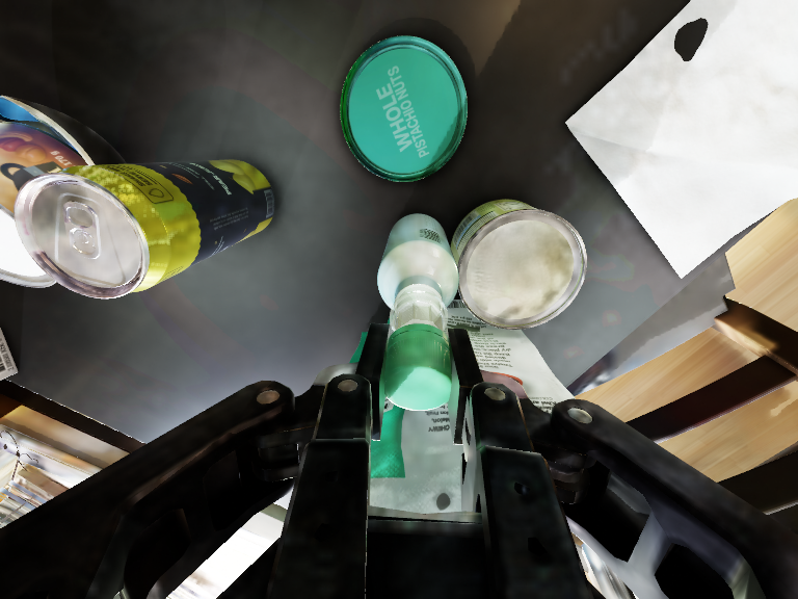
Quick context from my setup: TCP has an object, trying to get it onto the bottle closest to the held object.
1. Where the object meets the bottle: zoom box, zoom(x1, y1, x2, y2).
zoom(370, 280, 490, 400)
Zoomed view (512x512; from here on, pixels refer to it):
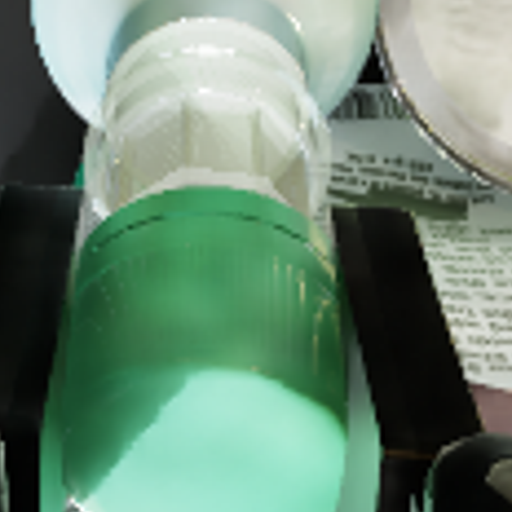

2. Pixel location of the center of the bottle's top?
(209, 258)

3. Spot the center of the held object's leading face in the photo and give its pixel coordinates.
(208, 288)

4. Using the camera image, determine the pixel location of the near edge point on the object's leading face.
(205, 183)

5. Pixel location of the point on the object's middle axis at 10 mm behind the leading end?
(206, 373)

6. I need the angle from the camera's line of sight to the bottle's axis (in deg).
31

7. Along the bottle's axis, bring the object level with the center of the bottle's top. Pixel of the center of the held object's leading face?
(208, 244)

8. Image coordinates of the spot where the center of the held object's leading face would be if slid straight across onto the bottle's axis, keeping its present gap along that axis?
(209, 303)

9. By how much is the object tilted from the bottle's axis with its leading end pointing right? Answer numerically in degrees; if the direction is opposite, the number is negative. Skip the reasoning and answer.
2

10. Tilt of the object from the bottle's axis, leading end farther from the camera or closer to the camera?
closer

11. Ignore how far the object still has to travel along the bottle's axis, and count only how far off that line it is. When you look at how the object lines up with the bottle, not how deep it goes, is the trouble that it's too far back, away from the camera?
No

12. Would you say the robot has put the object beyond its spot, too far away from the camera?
No

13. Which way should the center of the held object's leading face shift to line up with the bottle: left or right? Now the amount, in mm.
0 mm
